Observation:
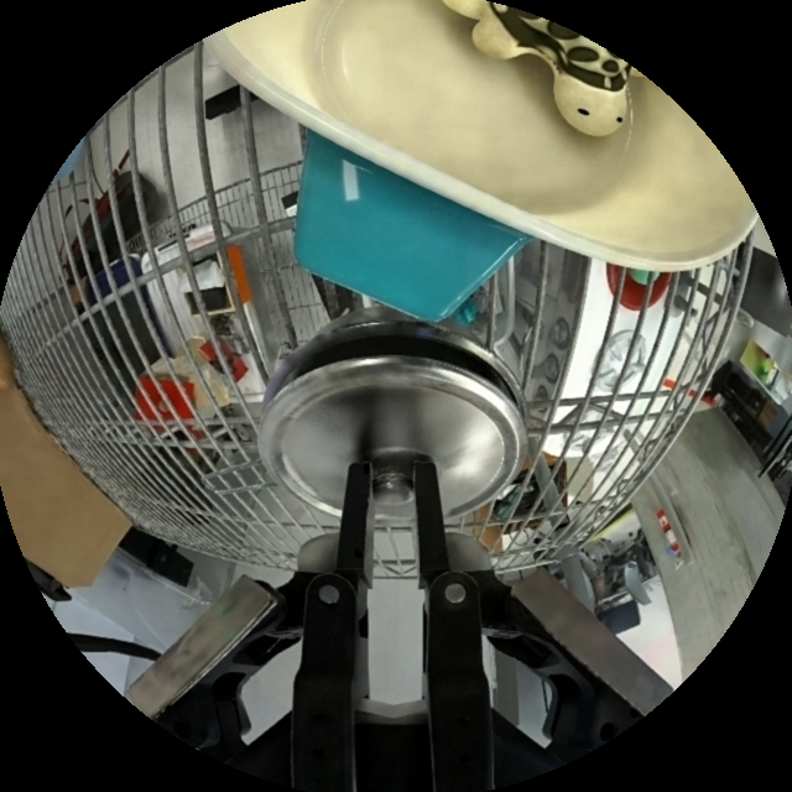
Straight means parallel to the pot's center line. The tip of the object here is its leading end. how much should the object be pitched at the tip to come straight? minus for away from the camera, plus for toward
-2°
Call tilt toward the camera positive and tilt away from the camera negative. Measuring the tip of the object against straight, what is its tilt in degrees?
+2°
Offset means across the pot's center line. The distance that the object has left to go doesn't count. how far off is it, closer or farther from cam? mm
farther, 5.7 mm
